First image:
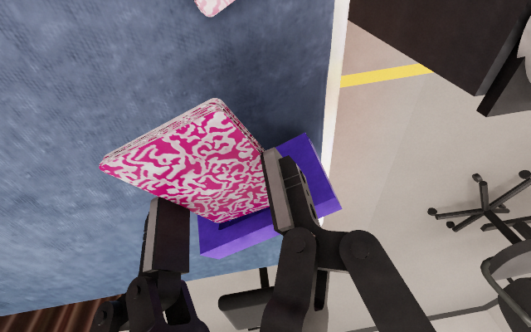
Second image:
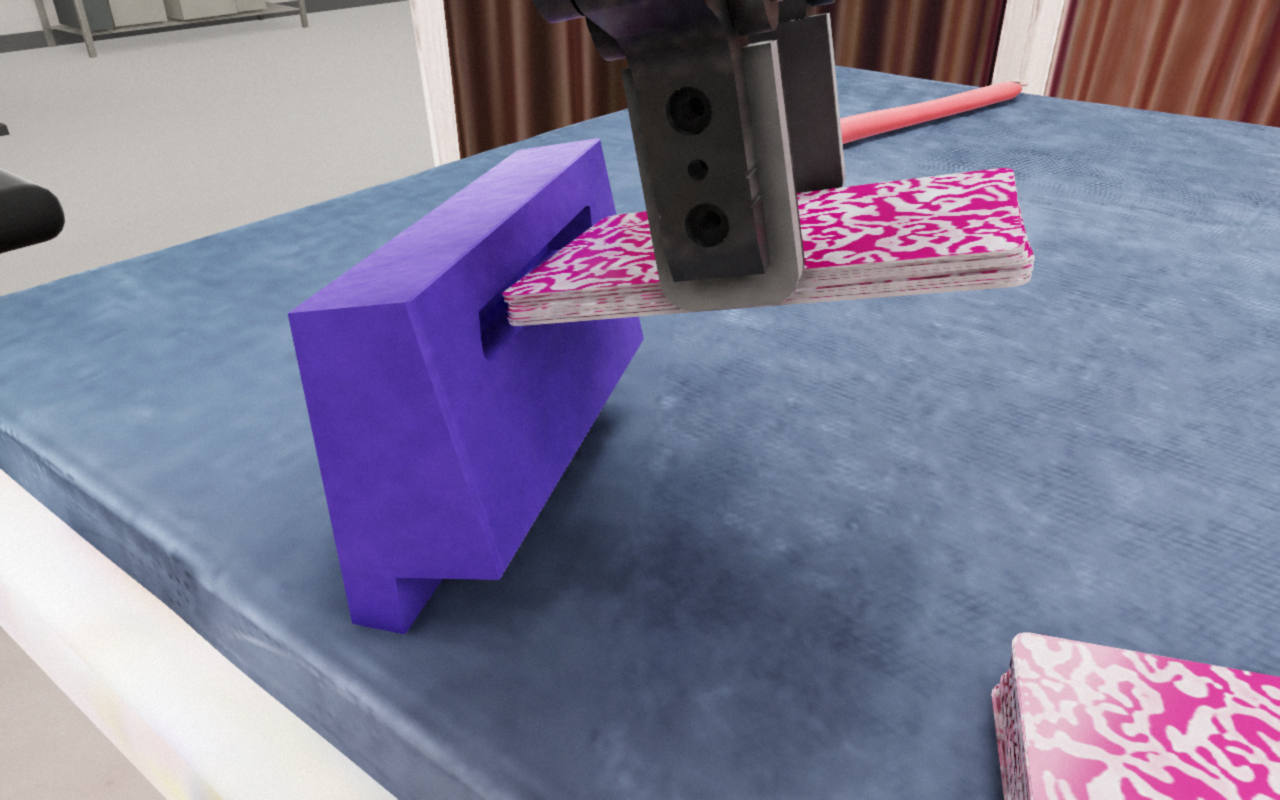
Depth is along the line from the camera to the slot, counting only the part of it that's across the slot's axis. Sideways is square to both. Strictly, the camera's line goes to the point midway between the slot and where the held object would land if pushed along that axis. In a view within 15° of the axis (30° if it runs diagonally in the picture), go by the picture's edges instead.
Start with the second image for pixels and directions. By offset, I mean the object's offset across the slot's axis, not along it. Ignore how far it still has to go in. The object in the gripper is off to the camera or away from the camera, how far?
To the camera, 2 mm.

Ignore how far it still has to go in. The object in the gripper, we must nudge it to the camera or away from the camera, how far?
Away from the camera, 2 mm.

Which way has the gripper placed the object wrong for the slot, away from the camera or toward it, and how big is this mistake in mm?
Toward the camera, 2 mm.

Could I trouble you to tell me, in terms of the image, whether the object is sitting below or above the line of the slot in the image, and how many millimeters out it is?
Above, 2 mm

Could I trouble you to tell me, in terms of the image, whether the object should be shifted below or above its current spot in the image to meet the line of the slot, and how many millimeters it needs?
Below, 2 mm

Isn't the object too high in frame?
Yes

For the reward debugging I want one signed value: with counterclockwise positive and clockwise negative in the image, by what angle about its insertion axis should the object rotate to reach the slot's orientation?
4°

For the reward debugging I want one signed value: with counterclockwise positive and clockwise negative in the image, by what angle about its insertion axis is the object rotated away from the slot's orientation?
-4°
